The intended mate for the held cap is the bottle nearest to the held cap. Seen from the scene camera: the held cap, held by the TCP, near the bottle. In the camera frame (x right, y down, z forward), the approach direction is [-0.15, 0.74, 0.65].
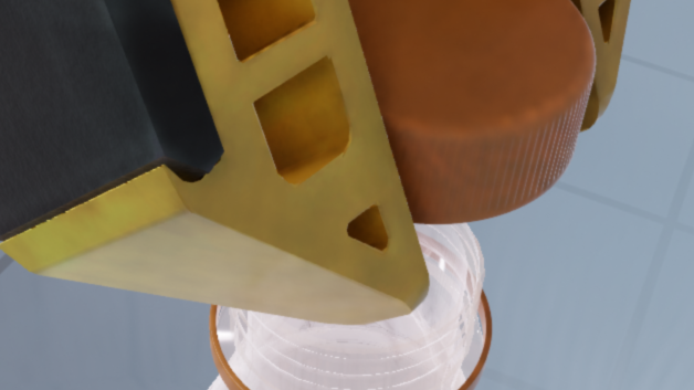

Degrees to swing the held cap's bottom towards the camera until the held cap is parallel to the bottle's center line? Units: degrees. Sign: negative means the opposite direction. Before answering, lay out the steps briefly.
If it were straight, the held cap would be seen about 52° from end-on
It's seen about 51° from end-on
Its back end leans 52 - 51 = 1° closer to the camera, so its bottom points farther from the camera
Final answer: 1
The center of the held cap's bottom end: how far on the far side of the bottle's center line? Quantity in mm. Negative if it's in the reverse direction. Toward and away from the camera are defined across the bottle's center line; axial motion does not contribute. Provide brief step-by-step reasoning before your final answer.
Bottom at (416, 108), bottle at (359, 254)
Gap along the axis ≈ 24.6 mm
Pushed straight on, it lands at (398, 246)
Its miss has a component of 11.4 px farther from the camera
Scale that way ≈ 5.23 px/mm
Offset = 11.4 / 5.23 = 2.2 mm
Final answer: 2.2
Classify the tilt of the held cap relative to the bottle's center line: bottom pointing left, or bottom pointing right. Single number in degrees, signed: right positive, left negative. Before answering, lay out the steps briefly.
Bottom at (416, 108)
10 mm back along its center line: (426, 43)
If it were straight, that would be at (424, 42)
The difference has a component of 1.9 px right
At about 8.51 px/mm, that's 1.9 / 8.51 = 0.2 mm
Its back end leans asin(0.2 / 10) = 1° that way, so its bottom points left
Final answer: -1
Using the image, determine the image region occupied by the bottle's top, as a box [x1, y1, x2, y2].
[228, 169, 485, 354]
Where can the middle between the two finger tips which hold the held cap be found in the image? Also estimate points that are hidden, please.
(490, 217)
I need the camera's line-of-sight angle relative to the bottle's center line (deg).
44°
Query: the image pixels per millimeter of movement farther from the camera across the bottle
5.3
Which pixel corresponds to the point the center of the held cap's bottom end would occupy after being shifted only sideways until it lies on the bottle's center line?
(373, 114)
